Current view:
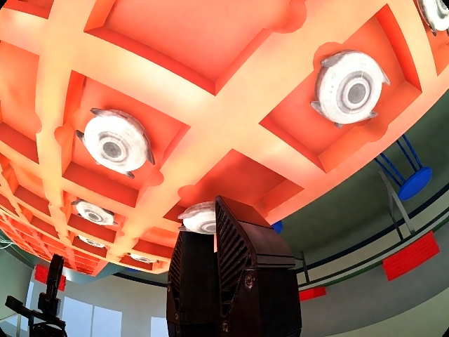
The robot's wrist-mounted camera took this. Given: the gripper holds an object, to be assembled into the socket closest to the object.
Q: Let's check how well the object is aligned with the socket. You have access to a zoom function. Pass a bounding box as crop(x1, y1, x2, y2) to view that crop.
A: crop(80, 20, 360, 300)
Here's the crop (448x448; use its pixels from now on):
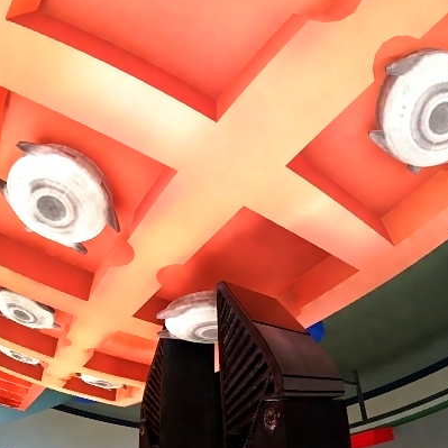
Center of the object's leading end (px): [215, 310]
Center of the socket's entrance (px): [237, 297]
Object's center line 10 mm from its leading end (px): [216, 332]
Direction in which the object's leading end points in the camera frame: [-0.07, -0.79, 0.60]
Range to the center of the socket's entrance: 12.8 cm
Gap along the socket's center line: 3.9 mm
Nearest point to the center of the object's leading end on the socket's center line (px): [238, 305]
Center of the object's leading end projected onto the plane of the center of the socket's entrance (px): [215, 302]

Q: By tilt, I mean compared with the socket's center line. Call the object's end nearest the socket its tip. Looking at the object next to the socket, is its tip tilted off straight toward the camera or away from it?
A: Its tip is tilted off toward the camera.

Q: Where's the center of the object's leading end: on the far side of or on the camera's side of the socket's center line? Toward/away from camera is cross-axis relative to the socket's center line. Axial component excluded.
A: Far side

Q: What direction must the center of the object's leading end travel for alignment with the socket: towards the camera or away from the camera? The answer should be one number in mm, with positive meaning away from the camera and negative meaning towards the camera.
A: -3.4

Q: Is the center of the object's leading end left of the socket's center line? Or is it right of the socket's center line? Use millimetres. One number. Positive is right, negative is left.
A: -9.5

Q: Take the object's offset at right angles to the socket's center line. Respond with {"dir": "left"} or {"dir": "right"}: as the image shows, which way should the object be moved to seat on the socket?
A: {"dir": "right"}
